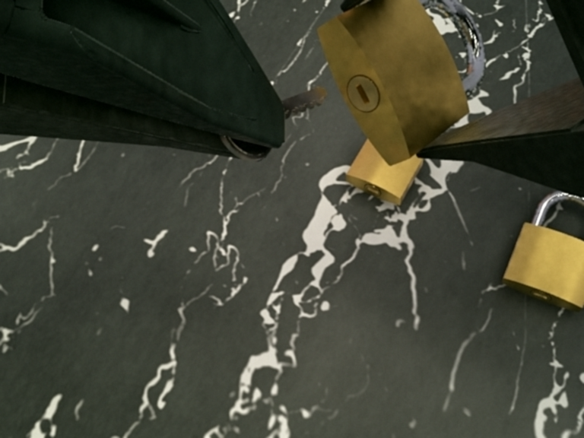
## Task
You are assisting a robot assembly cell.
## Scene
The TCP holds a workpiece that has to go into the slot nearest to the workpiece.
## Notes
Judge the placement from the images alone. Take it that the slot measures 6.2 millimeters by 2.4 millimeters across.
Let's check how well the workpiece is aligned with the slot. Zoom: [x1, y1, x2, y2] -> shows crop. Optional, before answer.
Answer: [260, 20, 410, 170]
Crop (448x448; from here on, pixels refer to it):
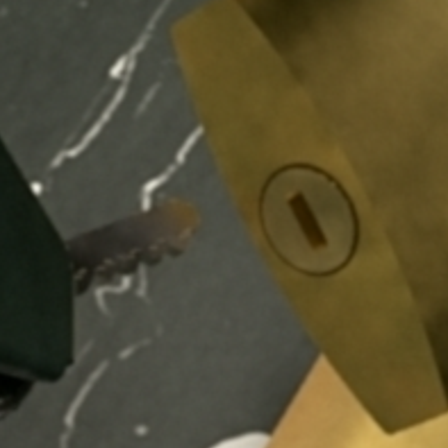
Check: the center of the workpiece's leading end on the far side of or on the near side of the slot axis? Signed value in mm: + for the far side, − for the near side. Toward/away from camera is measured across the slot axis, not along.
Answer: 3
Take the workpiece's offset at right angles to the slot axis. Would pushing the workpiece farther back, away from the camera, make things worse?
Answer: Yes
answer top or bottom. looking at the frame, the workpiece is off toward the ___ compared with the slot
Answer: top
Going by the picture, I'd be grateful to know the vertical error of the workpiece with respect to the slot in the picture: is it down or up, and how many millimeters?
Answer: Up, 6 mm
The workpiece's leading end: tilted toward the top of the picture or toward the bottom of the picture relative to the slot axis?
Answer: Down
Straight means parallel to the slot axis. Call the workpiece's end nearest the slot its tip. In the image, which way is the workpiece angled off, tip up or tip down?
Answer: Tip down
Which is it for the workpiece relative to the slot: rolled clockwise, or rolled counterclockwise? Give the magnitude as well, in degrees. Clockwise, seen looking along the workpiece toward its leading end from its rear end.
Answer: Counterclockwise, 2 degrees
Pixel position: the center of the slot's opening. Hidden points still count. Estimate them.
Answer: x=307, y=221
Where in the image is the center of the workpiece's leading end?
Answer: x=191, y=214
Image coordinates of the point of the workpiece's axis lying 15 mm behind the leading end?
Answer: x=89, y=255
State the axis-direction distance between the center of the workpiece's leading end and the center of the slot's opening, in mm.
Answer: 11 mm
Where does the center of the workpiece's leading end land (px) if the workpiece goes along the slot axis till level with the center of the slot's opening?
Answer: x=254, y=177
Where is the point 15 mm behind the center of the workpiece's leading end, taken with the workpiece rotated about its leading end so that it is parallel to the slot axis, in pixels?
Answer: x=97, y=270
